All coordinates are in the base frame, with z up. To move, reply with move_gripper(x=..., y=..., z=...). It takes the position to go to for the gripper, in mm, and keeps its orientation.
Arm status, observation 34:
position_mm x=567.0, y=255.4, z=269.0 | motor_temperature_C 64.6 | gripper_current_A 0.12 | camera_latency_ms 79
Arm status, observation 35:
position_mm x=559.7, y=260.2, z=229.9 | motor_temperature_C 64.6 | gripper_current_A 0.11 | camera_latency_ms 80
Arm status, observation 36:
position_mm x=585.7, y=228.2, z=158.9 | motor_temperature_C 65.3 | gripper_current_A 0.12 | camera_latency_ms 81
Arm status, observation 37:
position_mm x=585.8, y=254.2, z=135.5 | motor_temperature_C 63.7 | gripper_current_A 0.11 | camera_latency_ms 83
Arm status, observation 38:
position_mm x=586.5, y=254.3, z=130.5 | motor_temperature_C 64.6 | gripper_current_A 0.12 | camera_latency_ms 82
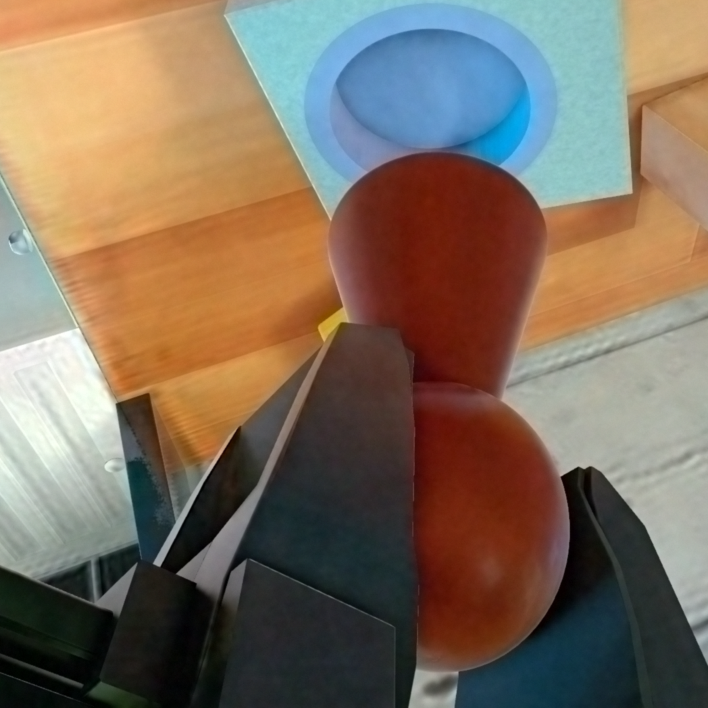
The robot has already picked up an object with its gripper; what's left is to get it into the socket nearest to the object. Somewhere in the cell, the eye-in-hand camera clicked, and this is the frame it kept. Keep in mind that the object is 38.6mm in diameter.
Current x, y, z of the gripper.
x=586.5, y=254.3, z=130.5
